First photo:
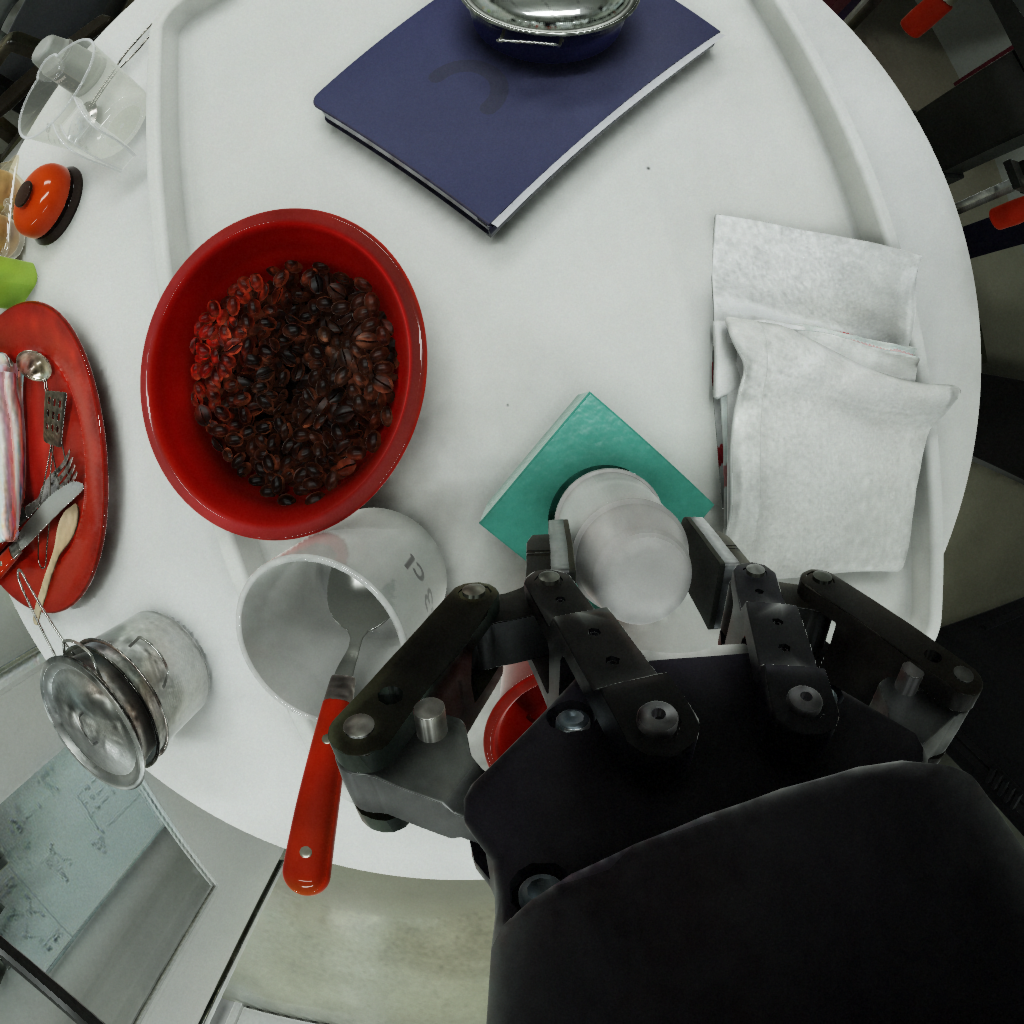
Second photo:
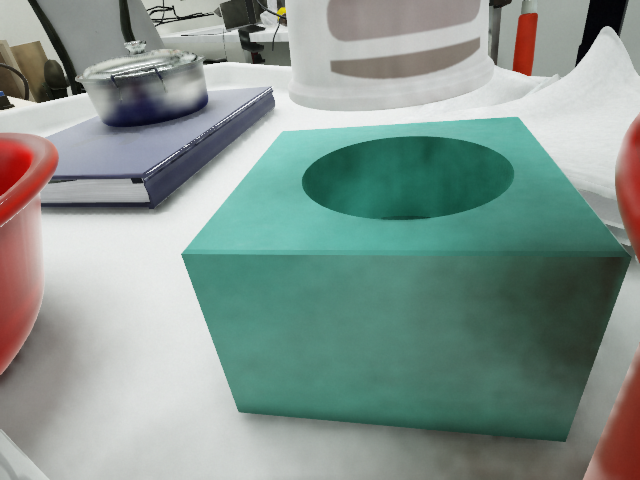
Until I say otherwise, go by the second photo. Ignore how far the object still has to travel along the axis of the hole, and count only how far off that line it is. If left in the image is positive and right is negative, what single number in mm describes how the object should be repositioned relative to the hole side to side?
-3.4 mm

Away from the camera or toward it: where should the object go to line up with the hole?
Toward it
